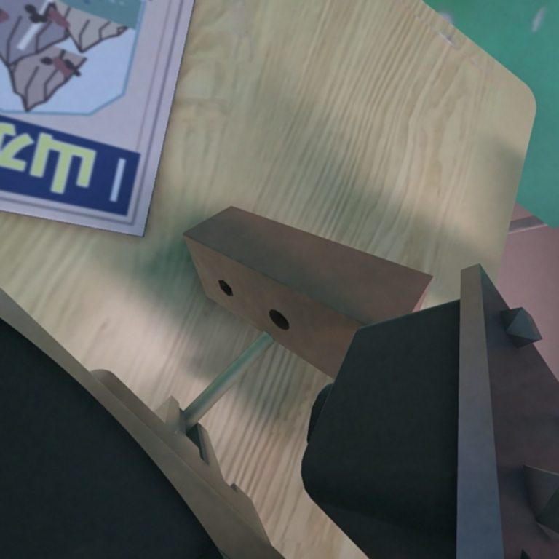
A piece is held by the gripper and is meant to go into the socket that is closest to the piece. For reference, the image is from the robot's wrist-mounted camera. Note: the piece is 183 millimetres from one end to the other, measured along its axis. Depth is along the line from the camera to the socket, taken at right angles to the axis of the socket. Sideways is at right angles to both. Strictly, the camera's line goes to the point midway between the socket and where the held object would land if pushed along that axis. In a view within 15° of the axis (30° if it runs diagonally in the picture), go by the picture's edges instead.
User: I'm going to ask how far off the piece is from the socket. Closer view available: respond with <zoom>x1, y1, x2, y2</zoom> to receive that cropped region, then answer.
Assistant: <zoom>210, 290, 330, 410</zoom>
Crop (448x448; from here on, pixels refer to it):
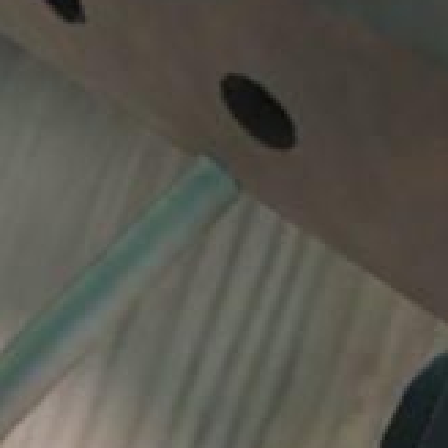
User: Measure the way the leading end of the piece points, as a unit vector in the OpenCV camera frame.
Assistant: [0.69, -0.64, 0.33]
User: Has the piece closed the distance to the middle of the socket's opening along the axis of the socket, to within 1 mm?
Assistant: No
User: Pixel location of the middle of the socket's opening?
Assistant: (257, 112)
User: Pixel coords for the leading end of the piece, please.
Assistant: (224, 170)
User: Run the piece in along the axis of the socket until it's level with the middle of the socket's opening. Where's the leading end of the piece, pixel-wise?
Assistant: (270, 123)
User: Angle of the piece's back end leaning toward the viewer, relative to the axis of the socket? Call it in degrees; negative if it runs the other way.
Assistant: -12.7
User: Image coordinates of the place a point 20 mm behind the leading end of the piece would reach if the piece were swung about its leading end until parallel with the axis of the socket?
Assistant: (88, 309)
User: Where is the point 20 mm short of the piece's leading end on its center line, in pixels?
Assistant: (84, 312)
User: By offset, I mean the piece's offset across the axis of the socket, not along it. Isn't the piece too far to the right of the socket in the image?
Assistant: Yes
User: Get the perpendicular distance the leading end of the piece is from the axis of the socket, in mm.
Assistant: 2.0 mm
